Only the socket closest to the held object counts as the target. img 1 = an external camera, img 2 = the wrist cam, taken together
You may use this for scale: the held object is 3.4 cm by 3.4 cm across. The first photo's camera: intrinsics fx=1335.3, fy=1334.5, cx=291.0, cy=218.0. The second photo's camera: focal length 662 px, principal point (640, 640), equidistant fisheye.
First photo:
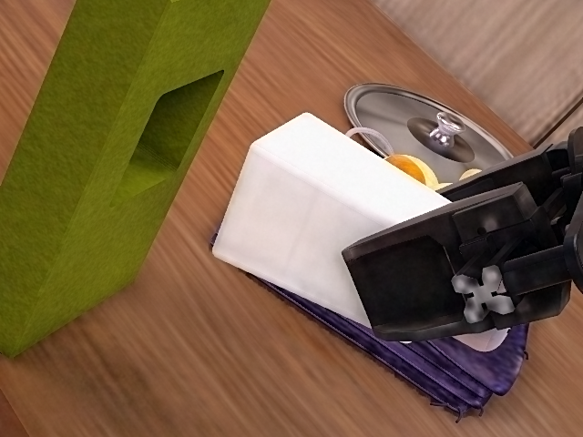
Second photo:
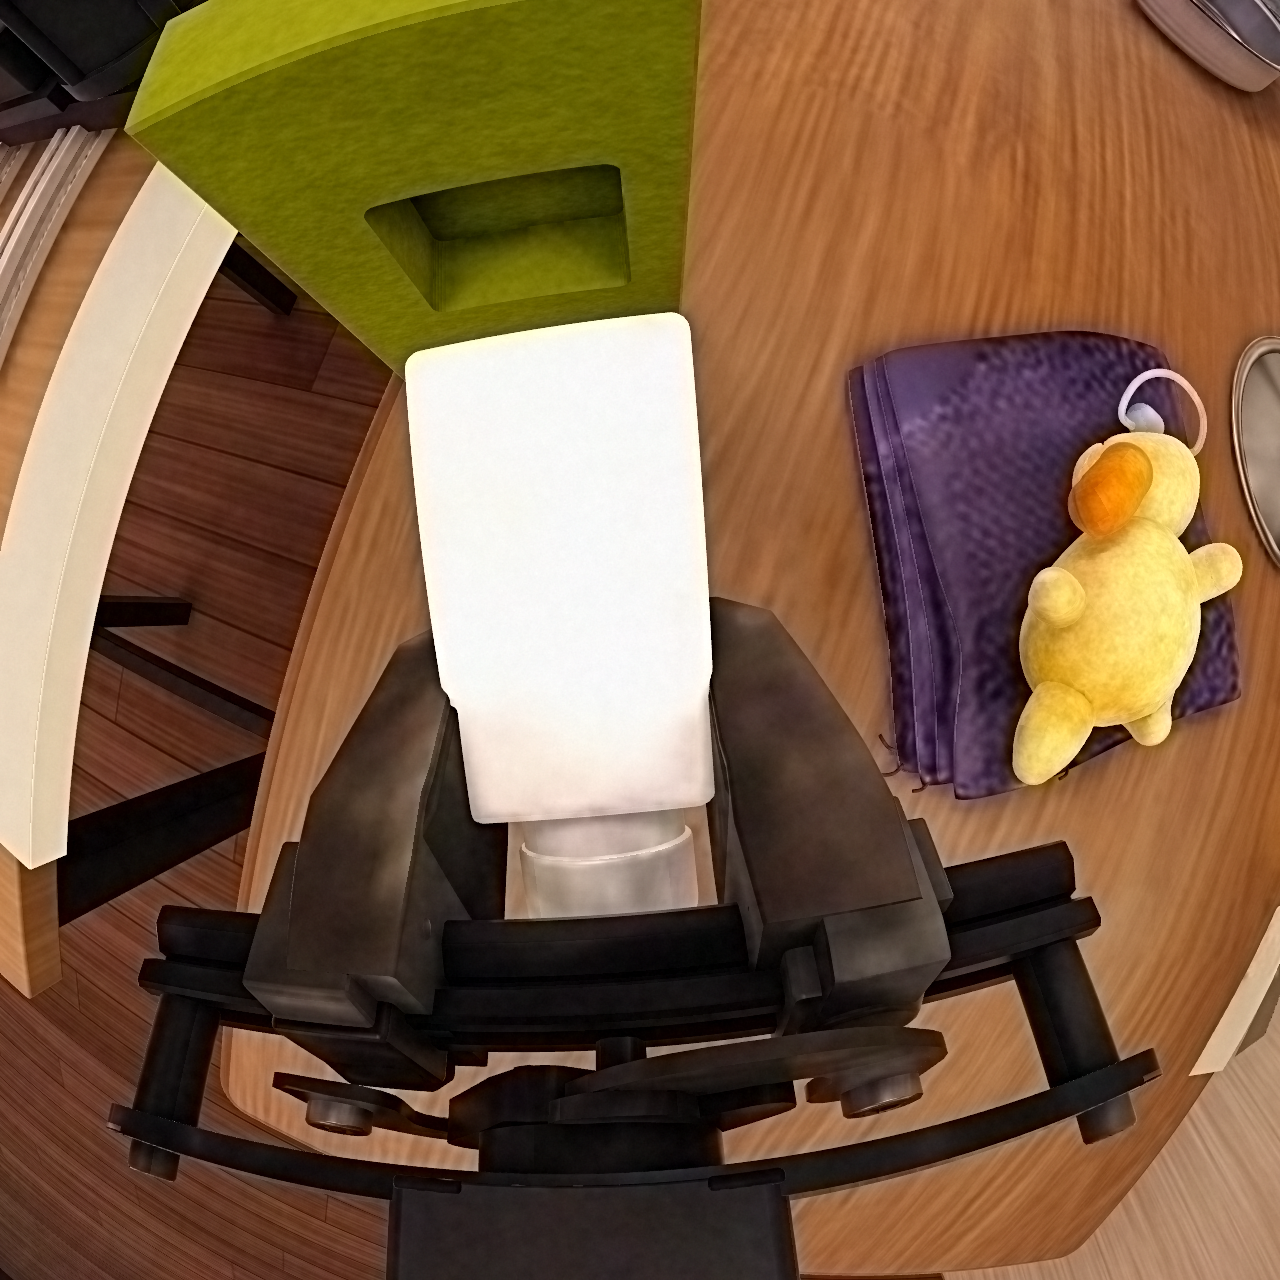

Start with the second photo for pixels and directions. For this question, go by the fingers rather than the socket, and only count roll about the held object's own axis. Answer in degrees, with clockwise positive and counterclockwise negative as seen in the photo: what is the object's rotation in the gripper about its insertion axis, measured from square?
-2°
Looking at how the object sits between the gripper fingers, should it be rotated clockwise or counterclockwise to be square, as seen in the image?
Clockwise
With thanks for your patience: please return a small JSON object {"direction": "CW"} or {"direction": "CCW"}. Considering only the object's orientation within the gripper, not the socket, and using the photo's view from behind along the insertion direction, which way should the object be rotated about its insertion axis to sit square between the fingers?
{"direction": "CW"}
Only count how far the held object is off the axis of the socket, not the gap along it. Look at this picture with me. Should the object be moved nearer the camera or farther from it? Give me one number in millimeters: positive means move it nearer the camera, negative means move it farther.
-2 mm
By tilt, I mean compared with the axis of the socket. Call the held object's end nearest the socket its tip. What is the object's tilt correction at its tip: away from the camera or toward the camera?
The tip needs 6° toward the camera.
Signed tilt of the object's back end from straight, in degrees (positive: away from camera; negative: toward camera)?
-6°
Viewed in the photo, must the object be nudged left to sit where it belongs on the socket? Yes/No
Yes
